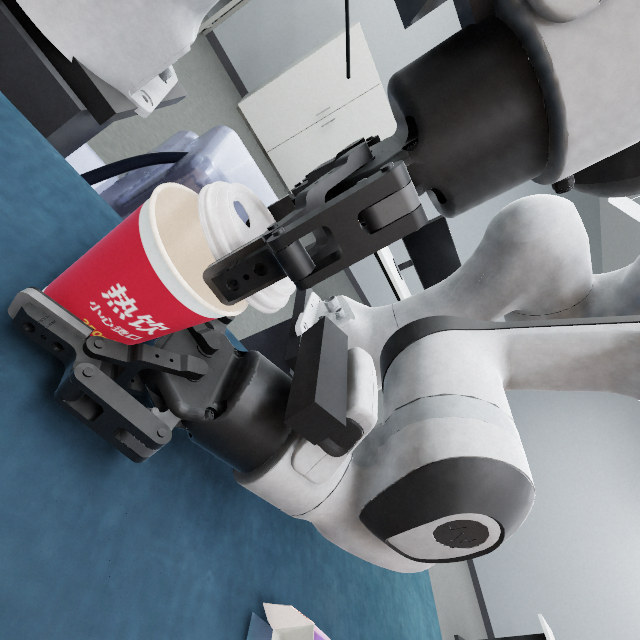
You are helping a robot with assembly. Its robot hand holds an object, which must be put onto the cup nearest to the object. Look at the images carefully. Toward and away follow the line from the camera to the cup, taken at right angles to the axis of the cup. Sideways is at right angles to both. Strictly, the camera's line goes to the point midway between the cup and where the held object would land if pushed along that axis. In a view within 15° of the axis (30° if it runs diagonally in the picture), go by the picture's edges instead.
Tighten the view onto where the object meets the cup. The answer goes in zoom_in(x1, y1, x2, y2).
zoom_in(100, 140, 380, 420)
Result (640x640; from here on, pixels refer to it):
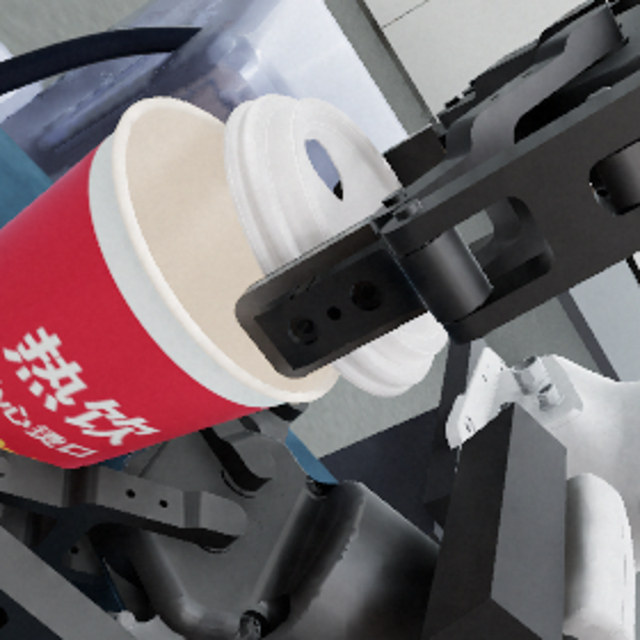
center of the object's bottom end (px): (333, 251)
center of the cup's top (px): (250, 249)
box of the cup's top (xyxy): [117, 96, 347, 399]
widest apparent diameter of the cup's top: 346 px
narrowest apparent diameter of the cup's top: 159 px
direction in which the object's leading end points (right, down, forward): [-0.88, 0.37, 0.29]
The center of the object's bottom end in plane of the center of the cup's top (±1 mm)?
no
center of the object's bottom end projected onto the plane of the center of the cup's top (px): (299, 269)
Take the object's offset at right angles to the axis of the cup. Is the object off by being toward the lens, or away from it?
Away from the lens, 18.6 mm.
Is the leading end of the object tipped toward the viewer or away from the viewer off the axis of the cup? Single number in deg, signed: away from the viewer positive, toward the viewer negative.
-1
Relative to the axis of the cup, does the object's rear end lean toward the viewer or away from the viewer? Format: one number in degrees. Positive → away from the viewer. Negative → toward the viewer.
1
